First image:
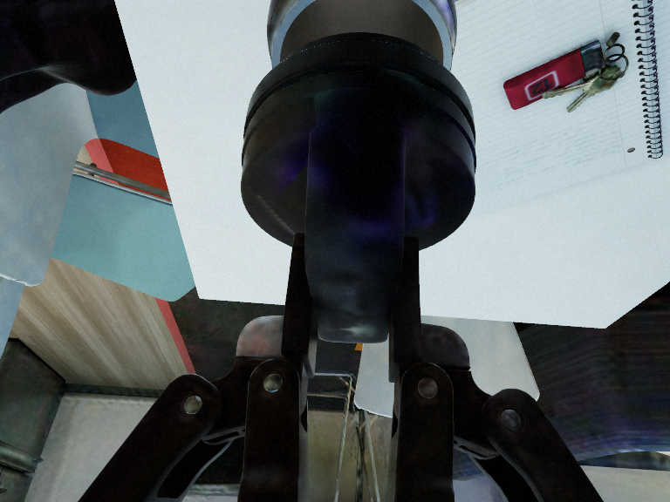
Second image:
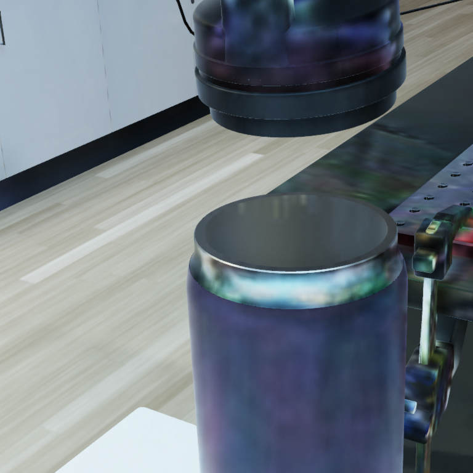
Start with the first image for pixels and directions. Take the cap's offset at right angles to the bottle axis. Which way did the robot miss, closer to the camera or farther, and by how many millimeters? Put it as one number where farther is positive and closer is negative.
-12.1 mm
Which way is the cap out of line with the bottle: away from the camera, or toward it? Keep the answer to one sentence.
It is out of line toward the camera.
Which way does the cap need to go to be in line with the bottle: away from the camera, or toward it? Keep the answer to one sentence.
It needs to go away from the camera.
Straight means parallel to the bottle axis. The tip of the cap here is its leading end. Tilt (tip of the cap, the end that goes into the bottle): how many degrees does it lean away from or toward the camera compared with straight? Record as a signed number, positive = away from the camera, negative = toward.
-6°
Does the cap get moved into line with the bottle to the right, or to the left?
right
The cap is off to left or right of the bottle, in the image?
Left
